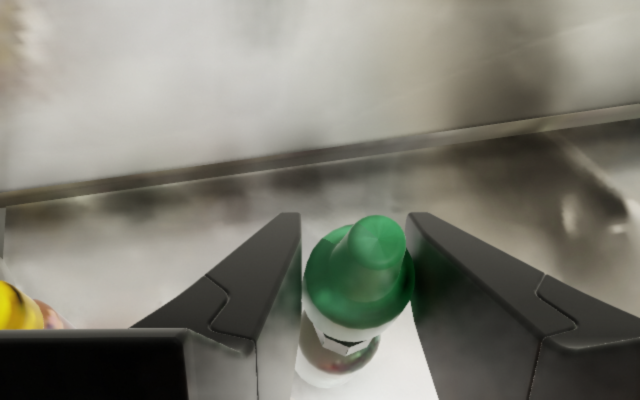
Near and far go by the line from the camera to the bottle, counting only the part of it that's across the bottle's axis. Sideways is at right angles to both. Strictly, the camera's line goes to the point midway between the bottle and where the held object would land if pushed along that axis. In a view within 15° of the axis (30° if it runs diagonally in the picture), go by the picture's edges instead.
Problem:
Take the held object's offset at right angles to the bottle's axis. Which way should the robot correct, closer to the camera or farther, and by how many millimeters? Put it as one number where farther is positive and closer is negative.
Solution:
+2.7 mm
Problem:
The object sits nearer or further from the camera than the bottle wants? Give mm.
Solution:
Nearer, 2.7 mm.
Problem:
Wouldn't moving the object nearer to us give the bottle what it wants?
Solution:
No
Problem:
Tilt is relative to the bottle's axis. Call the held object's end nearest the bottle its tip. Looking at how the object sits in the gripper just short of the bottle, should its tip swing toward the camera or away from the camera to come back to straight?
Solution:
Its tip should swing 2° toward the camera.
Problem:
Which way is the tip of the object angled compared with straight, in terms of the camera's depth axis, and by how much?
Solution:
Away from the camera, 2°
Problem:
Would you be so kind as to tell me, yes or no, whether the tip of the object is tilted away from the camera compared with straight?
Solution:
Yes
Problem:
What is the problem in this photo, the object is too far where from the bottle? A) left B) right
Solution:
A
